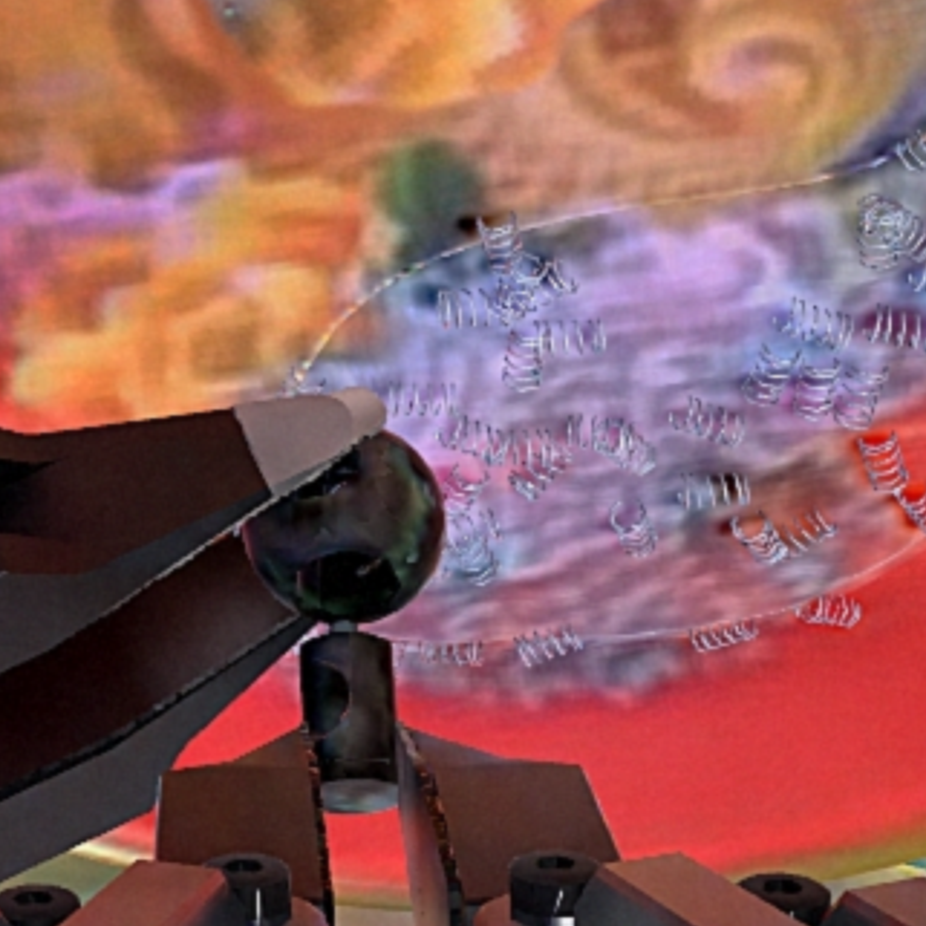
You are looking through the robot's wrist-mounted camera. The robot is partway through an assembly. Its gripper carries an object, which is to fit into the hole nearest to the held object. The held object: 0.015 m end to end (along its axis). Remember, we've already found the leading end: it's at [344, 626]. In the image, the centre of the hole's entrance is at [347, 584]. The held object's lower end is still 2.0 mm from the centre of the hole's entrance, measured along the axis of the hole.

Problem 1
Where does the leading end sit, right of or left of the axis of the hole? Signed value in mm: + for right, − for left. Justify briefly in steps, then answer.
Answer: Leading end at [344, 626], hole at [347, 584]
Gap along the axis ≈ 2.0 mm
Pushed straight in, it lands at [343, 608]
Its miss has a component of 6.0 px left
Scale that way ≈ 11.38 px/mm
Offset = 6.0 / 11.38 = 0.5 mm
Answer: -0.5
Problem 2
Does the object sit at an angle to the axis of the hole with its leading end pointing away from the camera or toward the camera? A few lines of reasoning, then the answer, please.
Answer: If it were straight, the object would be seen about 53° from end-on
It's seen about 68° from end-on
Its rear end leans 68 - 53 = 15° away from the camera, so its leading end points toward the camera
Answer: Toward
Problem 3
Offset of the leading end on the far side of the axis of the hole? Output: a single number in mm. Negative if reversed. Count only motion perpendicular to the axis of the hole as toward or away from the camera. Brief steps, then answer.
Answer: Leading end at [344, 626], hole at [347, 584]
Gap along the axis ≈ 2.0 mm
Pushed straight in, it lands at [343, 608]
Its miss has a component of 24.0 px away from the camera
Scale that way ≈ 7.02 px/mm
Offset = 24.0 / 7.02 = 3.4 mm
Answer: 3.4
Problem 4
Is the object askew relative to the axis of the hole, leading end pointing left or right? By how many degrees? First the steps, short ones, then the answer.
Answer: Leading end at [344, 626]
10 mm back along its center line: [350, 736]
If it were straight, that would be at [348, 722]
The difference has a component of 0.7 px right
At about 11.73 px/mm, that's 0.7 / 11.73 = 0.1 mm
Its rear end leans asin(0.1 / 10) = 1° that way, so its leading end points left
Answer: 1 degree left
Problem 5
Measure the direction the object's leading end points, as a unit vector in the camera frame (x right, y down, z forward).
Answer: [0.00, -0.84, 0.55]
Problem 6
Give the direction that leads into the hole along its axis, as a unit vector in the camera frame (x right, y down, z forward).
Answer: [0.03, -0.67, 0.74]
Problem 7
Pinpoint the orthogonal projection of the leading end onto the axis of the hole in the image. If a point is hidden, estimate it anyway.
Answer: [348, 602]
